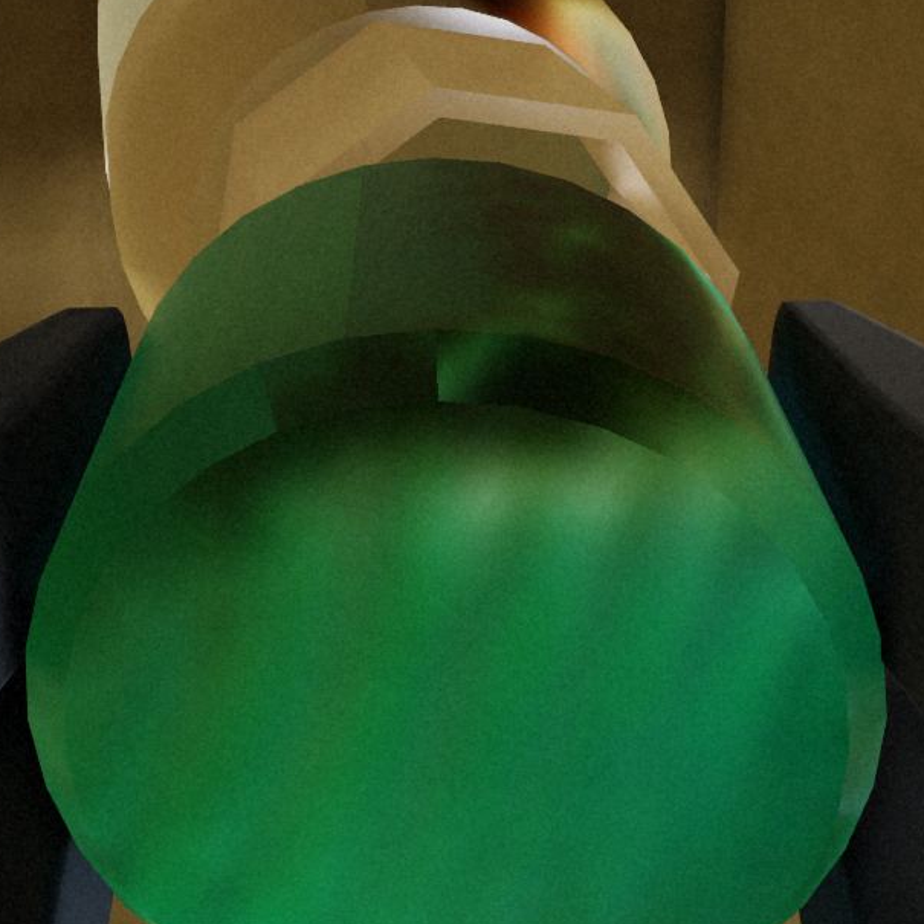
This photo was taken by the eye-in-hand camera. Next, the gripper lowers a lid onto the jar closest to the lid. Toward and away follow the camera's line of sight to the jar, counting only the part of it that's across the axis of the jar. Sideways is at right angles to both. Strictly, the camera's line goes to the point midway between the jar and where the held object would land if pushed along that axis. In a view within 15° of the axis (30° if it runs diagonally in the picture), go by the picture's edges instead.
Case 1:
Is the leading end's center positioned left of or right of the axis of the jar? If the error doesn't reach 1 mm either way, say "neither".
left
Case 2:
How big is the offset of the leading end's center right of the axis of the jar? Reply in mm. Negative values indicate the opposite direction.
-4.8
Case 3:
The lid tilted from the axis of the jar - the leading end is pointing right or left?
right
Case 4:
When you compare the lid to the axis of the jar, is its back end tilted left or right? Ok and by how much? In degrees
left, 10 degrees
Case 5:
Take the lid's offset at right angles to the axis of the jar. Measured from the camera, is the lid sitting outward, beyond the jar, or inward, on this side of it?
Outward
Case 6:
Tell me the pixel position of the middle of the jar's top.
(489, 341)
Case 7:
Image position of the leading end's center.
(445, 467)
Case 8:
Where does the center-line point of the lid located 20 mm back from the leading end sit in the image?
(442, 703)
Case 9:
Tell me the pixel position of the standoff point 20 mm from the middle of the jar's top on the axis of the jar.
(593, 521)
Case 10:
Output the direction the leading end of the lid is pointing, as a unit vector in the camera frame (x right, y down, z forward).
[0.04, -0.38, 0.93]
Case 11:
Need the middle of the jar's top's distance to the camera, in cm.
8.5 cm
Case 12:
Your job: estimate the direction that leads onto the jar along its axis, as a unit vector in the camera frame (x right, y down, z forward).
[-0.16, -0.36, 0.92]
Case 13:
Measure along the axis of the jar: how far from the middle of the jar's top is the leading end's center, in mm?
5.3 mm
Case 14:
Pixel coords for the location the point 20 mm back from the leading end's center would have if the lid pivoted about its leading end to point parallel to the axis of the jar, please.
(543, 695)
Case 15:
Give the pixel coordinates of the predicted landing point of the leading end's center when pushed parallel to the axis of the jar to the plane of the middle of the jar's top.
(426, 423)
